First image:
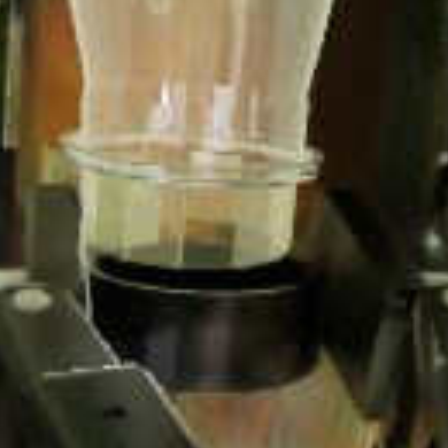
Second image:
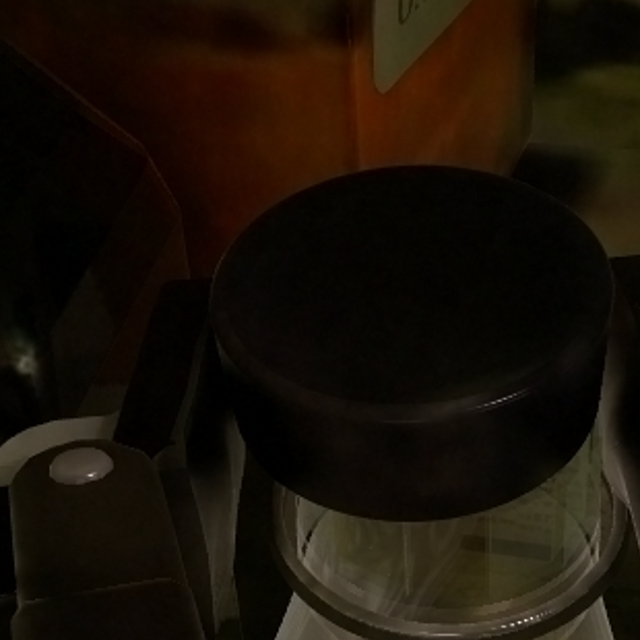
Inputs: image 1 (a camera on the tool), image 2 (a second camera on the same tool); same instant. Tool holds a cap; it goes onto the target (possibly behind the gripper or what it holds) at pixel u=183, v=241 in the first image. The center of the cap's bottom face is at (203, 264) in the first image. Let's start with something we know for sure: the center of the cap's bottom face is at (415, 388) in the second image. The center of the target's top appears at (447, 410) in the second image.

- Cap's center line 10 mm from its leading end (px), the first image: (200, 325)
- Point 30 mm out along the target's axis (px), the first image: (165, 416)
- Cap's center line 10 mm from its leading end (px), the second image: (410, 315)
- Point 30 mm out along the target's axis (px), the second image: (446, 164)
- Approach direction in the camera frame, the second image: [0.05, 0.78, 0.63]
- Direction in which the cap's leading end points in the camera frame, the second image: [0.09, 0.74, 0.67]
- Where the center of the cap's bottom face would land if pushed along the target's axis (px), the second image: (416, 414)
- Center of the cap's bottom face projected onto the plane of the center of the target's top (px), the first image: (205, 242)
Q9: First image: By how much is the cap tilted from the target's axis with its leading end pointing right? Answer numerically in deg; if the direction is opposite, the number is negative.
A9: -3
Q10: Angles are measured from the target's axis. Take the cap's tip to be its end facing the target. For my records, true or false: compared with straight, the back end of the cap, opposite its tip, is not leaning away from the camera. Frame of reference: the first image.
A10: True
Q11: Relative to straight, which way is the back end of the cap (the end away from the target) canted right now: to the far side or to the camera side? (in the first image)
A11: Camera side
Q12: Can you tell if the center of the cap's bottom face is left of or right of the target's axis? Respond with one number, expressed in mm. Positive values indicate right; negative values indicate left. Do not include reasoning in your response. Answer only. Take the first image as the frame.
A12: 3.4
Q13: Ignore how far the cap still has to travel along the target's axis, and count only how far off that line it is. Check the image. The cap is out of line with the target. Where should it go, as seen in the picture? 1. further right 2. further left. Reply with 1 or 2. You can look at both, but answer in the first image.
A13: 2
